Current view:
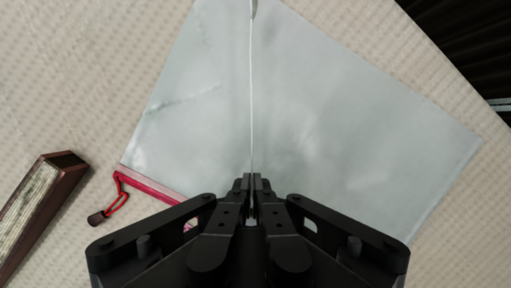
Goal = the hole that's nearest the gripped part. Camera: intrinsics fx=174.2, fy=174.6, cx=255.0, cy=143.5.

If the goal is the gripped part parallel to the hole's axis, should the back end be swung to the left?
no
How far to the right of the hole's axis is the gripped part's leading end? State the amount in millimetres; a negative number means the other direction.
-0.7
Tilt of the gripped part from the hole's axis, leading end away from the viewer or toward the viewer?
away
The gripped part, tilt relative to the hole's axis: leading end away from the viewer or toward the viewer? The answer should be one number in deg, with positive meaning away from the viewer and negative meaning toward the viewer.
+4
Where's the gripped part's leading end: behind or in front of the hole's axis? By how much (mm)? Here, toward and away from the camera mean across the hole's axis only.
behind, 2.4 mm
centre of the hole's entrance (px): (251, 211)
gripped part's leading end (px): (251, 207)
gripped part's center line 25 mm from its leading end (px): (251, 181)
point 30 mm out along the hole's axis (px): (259, 180)
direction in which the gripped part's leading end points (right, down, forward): [0.00, 0.99, 0.16]
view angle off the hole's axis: 62°
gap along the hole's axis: 2.4 mm
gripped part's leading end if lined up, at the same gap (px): (251, 209)
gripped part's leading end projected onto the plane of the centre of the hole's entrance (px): (250, 210)
